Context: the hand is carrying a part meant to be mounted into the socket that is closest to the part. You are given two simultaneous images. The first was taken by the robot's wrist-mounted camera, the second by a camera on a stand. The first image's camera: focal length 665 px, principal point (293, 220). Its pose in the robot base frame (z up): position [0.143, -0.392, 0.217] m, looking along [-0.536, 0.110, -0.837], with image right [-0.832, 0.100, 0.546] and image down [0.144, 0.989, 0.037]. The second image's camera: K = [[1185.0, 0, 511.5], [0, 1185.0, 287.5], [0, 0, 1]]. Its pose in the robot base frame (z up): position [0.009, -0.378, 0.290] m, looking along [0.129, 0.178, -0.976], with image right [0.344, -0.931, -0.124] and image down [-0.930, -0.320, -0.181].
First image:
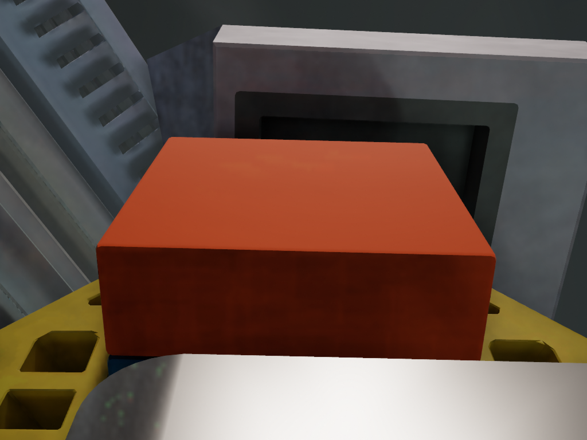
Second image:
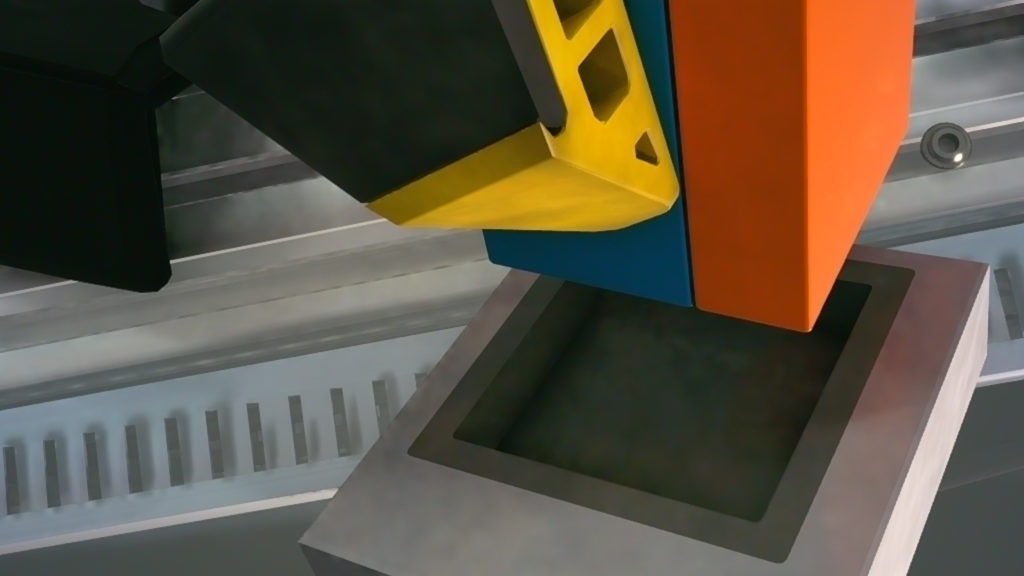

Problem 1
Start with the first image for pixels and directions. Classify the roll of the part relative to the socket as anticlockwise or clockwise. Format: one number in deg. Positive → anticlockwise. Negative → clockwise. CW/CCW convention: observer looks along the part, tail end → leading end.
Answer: +1

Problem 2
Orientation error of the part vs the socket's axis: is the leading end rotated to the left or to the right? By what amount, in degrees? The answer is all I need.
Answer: 0 deg

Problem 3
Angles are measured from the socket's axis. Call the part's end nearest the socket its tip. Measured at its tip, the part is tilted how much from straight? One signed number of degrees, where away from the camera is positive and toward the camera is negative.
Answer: +4°

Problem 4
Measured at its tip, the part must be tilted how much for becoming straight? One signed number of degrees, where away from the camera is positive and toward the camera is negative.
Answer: -4°

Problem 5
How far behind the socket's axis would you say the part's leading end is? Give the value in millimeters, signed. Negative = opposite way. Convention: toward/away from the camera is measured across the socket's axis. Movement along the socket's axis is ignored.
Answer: -5.4

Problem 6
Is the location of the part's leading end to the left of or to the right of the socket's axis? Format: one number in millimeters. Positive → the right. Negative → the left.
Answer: -17.9

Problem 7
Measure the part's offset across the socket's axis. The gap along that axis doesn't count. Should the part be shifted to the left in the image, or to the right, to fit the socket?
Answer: It should be shifted to the right.
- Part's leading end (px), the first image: (294, 255)
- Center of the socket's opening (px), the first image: (364, 224)
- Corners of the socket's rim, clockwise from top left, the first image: (259, 115), (490, 125), (455, 317), (255, 309)
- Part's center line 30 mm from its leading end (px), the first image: (293, 324)
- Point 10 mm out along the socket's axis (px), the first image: (368, 241)
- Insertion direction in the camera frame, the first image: [0.01, -0.44, 0.90]
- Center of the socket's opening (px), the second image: (664, 360)
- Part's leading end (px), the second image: (703, 195)
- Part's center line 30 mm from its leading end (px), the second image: (691, 42)
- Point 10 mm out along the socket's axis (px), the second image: (656, 318)
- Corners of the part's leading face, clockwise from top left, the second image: (623, 90), (909, 129), (810, 335), (487, 264)
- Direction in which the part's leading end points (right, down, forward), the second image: [0.17, 0.75, 0.64]
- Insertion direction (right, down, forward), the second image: [0.22, 0.76, 0.61]
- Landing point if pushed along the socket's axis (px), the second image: (718, 296)
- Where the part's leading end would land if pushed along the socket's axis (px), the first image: (295, 212)
